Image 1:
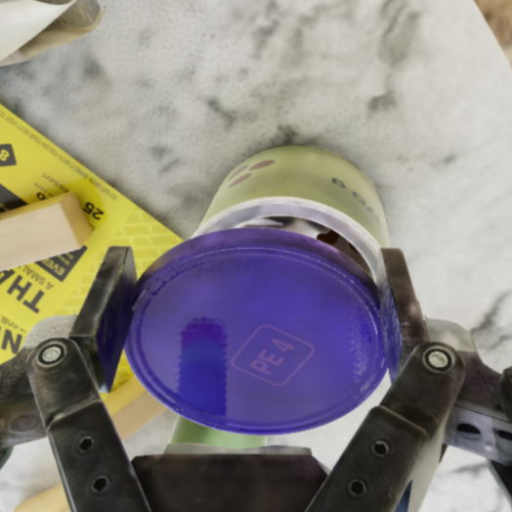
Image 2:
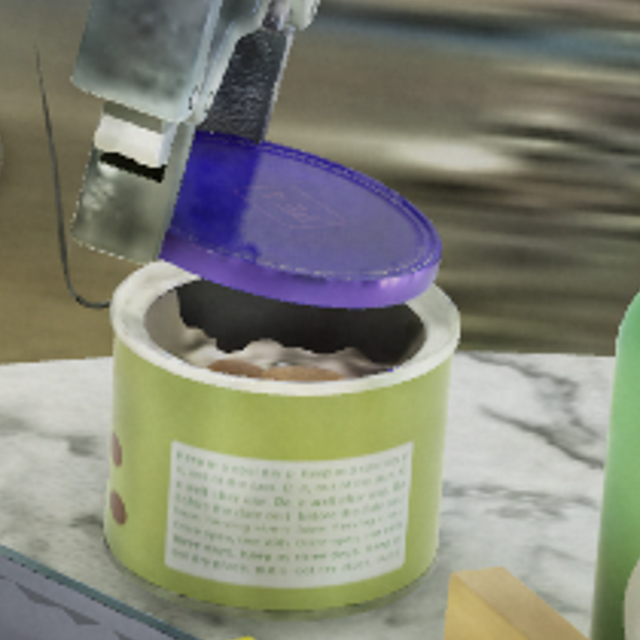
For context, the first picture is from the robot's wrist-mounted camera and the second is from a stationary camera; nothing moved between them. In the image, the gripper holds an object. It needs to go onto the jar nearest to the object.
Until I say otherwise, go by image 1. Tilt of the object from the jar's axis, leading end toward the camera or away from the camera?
Toward
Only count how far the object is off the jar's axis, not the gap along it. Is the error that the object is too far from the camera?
No
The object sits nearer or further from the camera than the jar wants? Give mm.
Nearer, 4 mm.
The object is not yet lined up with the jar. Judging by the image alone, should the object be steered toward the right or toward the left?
Toward the right
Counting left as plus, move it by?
-7 mm
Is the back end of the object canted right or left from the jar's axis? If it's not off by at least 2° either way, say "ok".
Right
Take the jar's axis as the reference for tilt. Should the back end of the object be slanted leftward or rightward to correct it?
It should be slanted leftward.
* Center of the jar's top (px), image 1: (283, 306)
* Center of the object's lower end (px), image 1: (257, 332)
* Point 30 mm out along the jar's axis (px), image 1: (273, 361)
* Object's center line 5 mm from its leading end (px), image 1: (256, 344)
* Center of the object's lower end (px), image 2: (262, 230)
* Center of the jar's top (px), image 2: (285, 310)
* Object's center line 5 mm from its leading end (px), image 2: (267, 211)
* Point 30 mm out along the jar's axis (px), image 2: (292, 196)
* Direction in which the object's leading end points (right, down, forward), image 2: [-0.25, 0.90, 0.36]
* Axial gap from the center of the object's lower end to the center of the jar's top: 23 mm
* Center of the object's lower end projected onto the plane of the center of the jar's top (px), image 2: (257, 316)
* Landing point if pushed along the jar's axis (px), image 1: (266, 292)
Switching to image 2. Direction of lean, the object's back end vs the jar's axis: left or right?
Right
